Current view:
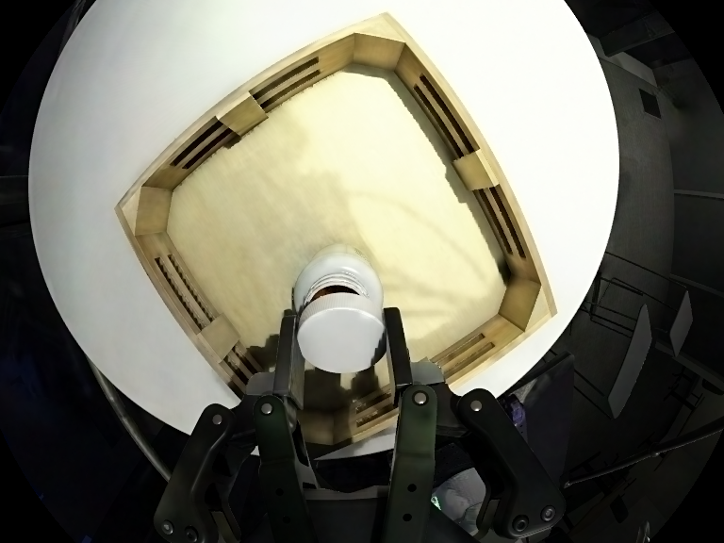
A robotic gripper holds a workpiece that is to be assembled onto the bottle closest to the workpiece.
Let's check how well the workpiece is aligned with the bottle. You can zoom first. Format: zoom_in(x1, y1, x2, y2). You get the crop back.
zoom_in(260, 250, 420, 410)
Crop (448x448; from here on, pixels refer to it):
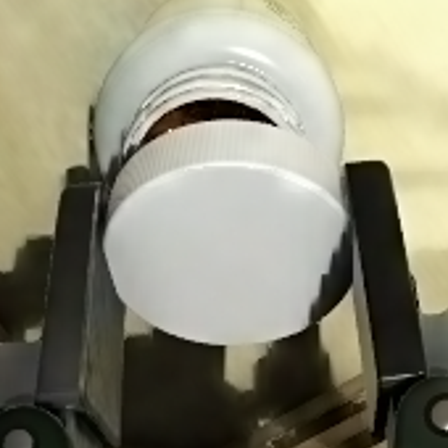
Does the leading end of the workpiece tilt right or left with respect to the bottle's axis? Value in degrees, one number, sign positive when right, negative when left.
-1
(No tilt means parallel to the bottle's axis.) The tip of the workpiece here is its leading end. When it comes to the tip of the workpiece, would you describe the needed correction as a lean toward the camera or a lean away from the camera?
Away
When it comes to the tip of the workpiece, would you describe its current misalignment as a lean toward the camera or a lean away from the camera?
Toward
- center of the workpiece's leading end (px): (231, 219)
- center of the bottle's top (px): (215, 179)
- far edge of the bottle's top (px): (211, 262)
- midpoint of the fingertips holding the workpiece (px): (229, 205)
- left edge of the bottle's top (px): (122, 174)
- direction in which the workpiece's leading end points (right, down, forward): [-0.05, -0.50, 0.87]
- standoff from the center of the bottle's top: 19 mm
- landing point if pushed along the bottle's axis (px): (231, 180)
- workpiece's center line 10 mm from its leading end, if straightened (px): (230, 245)
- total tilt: 18°
